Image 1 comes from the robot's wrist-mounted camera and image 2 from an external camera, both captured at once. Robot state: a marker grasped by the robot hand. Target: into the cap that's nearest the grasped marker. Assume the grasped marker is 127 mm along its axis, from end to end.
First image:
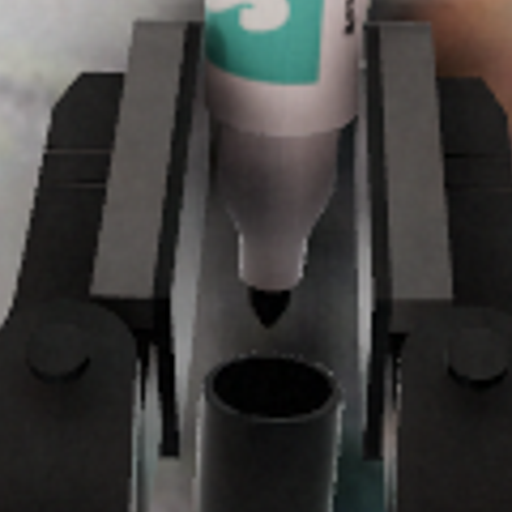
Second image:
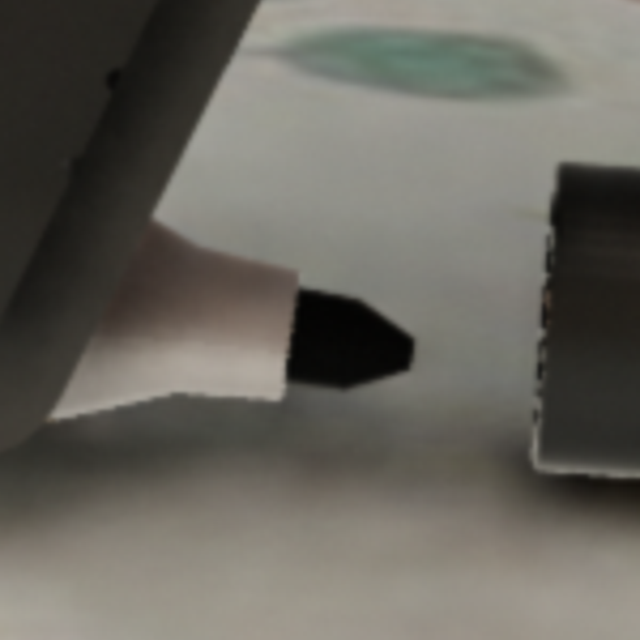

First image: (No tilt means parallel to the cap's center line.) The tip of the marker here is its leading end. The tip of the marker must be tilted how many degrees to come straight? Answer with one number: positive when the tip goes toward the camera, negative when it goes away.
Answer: +5.2°

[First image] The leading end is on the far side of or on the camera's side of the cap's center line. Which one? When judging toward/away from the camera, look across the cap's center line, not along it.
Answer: far side

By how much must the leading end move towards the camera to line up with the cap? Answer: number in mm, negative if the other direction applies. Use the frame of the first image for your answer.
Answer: 2

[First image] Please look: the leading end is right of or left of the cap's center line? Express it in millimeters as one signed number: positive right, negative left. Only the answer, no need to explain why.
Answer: -1

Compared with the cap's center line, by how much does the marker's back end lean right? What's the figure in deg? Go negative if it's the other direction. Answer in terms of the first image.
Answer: -0.7
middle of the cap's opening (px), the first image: [272, 386]
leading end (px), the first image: [268, 323]
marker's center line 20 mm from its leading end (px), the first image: [277, 157]
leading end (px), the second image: [412, 354]
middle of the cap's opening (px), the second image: [544, 315]
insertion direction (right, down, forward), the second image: [1.00, 0.08, 0.05]
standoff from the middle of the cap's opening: 6 mm
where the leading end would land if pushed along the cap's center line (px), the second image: [540, 363]
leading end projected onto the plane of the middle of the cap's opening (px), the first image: [264, 375]
